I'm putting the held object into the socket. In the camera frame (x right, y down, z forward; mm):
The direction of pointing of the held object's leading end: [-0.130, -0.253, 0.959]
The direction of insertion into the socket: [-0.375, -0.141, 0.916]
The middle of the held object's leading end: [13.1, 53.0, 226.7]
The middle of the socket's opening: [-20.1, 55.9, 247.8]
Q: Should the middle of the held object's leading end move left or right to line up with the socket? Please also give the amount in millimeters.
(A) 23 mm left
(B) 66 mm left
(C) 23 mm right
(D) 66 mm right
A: A

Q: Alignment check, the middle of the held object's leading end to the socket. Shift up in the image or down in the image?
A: down

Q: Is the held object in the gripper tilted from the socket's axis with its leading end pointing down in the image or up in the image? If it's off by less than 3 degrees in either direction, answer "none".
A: up

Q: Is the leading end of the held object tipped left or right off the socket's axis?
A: right
